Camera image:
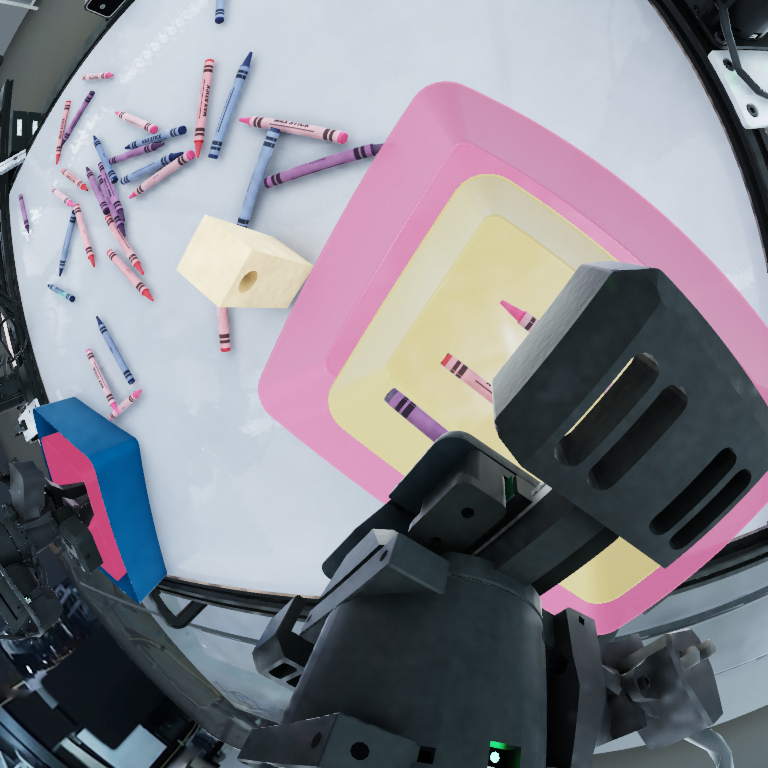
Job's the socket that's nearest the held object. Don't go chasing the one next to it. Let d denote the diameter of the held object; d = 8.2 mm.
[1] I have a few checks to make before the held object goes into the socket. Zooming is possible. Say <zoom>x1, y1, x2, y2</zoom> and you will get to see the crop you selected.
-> <zoom>130, 200, 460, 530</zoom>
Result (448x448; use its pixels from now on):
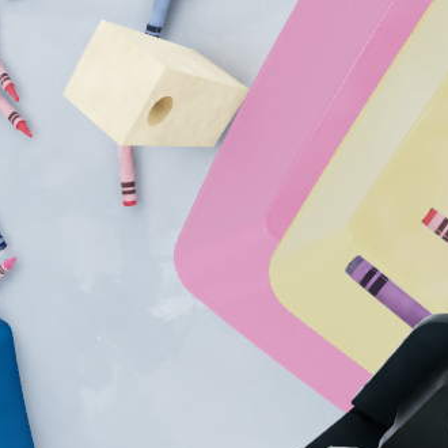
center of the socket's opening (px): (160, 111)
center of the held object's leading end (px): (351, 263)
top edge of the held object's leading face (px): (358, 254)
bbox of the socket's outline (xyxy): [147, 96, 172, 125]
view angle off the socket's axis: 59 degrees
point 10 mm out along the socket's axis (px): (177, 125)

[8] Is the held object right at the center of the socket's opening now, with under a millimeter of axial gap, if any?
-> no
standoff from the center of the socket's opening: 93 mm
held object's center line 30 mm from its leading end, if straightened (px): (419, 316)
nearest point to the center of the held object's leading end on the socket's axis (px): (350, 262)
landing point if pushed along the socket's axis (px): (163, 113)

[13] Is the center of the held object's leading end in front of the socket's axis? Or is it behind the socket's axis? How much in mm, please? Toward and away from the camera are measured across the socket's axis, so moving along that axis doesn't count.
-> behind, 3 mm

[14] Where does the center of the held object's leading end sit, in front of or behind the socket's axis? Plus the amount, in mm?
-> behind, 3 mm

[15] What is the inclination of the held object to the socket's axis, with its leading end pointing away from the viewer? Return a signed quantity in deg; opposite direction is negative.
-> +4
